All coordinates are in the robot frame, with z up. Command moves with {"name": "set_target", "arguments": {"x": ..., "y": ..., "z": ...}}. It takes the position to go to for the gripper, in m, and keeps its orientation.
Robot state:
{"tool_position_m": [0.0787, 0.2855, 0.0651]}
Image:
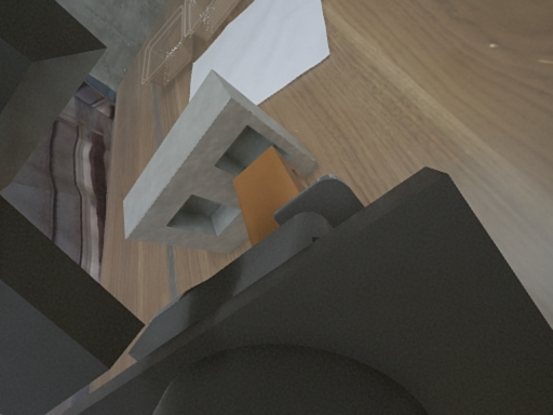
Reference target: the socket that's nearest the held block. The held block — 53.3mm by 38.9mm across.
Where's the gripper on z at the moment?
0.0651 m

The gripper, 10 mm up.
{"name": "set_target", "arguments": {"x": 0.0787, "y": 0.2855, "z": 0.0751}}
